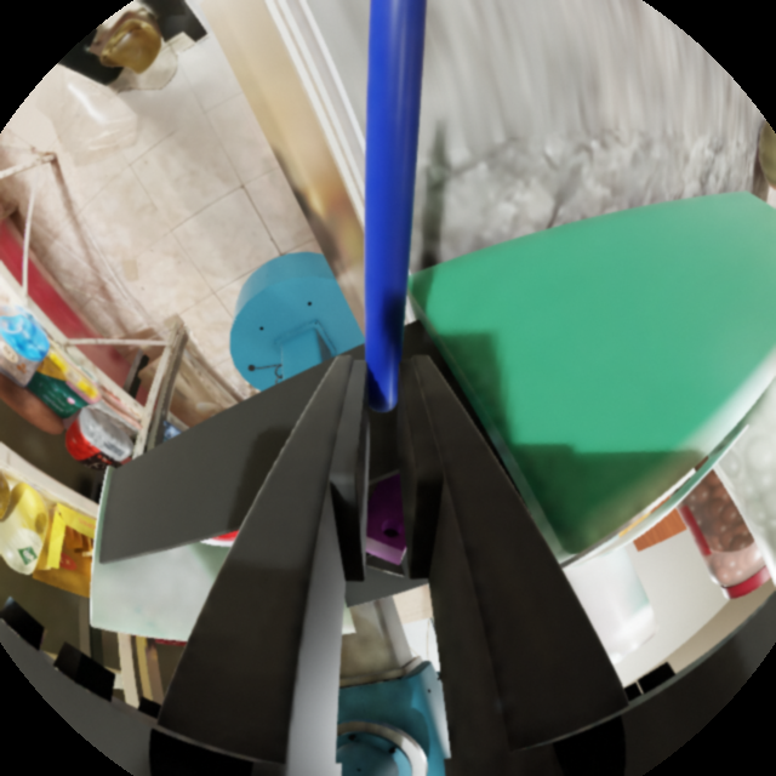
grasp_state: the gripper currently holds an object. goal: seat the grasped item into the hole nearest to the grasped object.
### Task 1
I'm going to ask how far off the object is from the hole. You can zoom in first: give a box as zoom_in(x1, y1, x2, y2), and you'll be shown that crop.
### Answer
zoom_in(230, 270, 550, 590)
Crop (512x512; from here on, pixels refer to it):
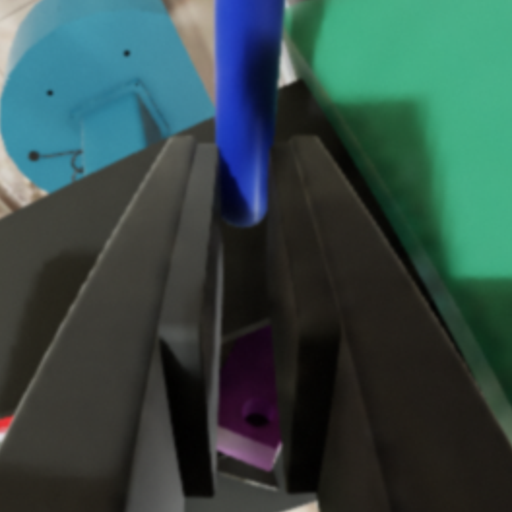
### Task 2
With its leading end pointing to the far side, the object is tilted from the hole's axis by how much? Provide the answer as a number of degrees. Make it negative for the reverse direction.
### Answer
0
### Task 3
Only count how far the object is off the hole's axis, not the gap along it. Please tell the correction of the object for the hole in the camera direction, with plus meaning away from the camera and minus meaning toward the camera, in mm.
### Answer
+3.0 mm
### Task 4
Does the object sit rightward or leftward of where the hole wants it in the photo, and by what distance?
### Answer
Leftward, 7.1 mm
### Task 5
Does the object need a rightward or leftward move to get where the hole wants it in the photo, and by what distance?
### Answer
Rightward, 7.1 mm
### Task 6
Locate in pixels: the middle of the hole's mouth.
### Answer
(257, 412)
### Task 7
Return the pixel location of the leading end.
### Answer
(242, 214)
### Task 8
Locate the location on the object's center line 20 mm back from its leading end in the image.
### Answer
(245, 115)
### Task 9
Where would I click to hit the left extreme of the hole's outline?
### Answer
(242, 410)
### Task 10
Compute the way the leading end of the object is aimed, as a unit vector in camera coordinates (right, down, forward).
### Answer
[-0.04, 0.70, 0.72]
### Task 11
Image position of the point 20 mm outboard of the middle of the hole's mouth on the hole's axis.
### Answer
(261, 390)
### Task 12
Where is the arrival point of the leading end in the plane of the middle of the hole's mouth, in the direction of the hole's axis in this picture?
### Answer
(235, 418)
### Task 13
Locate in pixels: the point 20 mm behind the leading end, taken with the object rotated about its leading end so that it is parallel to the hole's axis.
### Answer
(245, 115)
